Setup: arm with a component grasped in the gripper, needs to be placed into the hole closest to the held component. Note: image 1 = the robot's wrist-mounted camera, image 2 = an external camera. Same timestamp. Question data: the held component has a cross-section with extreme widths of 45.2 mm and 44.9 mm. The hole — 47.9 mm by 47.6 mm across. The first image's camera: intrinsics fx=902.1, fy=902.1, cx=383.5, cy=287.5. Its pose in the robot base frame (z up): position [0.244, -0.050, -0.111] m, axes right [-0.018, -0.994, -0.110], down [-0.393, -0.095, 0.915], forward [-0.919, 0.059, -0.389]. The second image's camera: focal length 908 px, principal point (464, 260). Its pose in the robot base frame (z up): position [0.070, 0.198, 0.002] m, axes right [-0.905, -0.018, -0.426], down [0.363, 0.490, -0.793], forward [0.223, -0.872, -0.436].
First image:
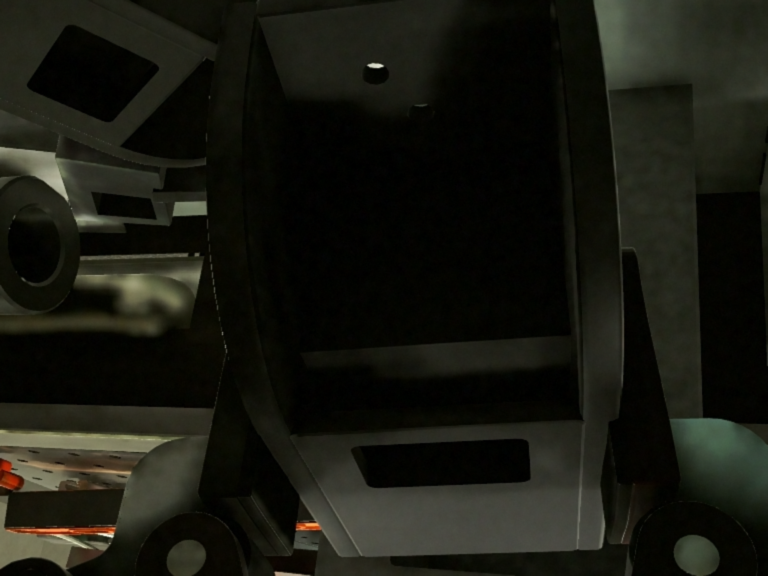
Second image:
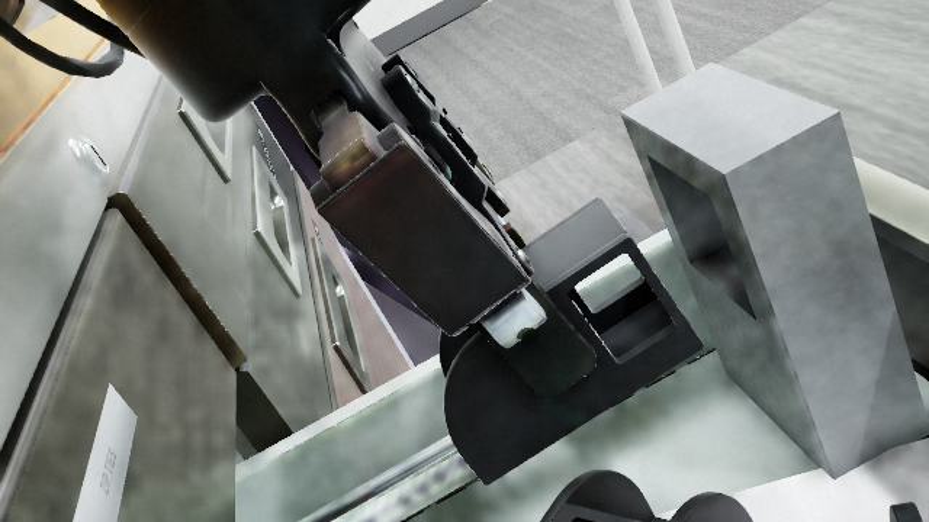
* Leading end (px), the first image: (464, 431)
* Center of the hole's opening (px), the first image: (514, 451)
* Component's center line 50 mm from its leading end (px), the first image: (433, 281)
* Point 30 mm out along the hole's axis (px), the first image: (488, 408)
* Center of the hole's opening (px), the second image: (699, 234)
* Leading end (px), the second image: (650, 267)
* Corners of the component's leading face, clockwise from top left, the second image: (599, 194), (629, 235), (706, 347), (667, 293)
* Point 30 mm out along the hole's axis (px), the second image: (619, 278)
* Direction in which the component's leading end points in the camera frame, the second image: [0.82, -0.56, -0.15]
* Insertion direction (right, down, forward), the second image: [0.88, -0.48, 0.02]
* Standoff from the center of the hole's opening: 21 mm
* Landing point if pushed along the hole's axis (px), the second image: (706, 236)
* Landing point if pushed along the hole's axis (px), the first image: (484, 458)
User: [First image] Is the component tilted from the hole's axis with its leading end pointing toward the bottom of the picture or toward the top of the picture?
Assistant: Down
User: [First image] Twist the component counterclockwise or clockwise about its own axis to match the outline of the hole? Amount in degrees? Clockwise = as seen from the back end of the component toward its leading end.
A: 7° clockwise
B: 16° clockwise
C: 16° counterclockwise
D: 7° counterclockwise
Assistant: A
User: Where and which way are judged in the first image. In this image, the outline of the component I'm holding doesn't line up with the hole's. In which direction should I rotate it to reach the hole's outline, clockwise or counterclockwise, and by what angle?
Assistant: Clockwise, 7°.
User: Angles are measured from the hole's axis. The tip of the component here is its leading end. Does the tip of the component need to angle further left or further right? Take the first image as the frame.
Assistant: Further right
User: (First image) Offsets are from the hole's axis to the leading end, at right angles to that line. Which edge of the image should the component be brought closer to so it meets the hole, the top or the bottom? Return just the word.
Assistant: top
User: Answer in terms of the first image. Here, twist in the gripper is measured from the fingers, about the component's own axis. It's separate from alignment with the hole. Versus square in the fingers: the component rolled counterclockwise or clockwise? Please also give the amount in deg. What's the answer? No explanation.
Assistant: Counterclockwise, 1°
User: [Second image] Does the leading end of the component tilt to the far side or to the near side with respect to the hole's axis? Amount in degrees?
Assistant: Near side, 10°
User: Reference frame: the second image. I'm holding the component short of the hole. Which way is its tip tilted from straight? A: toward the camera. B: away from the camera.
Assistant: A
